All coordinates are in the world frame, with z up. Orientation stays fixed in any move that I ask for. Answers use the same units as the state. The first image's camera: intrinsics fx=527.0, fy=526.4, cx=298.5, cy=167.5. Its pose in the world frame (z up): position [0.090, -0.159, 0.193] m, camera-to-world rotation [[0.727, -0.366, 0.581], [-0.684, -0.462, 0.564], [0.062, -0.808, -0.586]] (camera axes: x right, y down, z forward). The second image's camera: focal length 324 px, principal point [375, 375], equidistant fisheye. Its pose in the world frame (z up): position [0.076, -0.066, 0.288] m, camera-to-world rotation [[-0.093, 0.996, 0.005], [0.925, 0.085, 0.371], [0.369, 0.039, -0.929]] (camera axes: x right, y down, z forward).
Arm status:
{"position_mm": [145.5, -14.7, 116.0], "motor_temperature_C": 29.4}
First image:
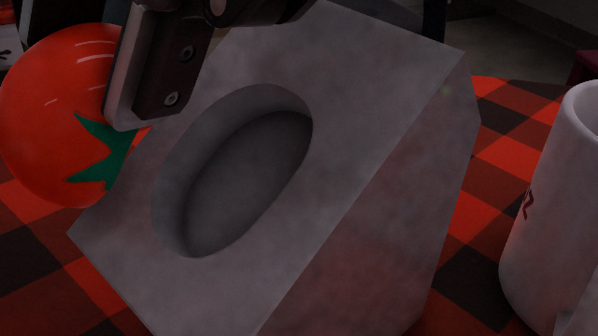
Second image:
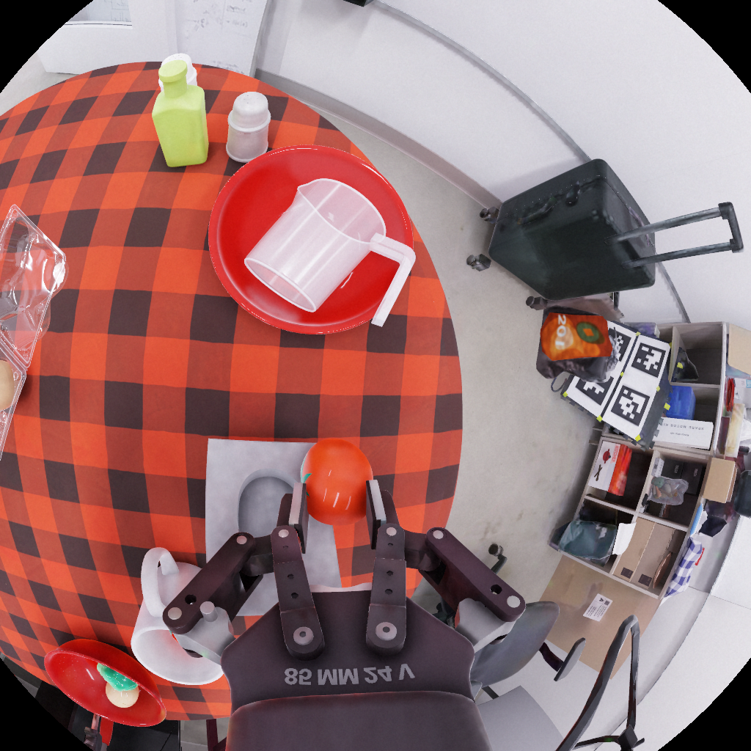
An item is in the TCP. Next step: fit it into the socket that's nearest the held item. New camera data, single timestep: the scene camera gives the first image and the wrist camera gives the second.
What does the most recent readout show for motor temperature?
29.4 C
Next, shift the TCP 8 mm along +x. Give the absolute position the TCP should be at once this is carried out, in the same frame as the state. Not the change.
[153.5, -14.7, 116.0]
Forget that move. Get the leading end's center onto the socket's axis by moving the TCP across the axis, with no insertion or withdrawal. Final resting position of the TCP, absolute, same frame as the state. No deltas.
[156.0, -52.6, 124.1]
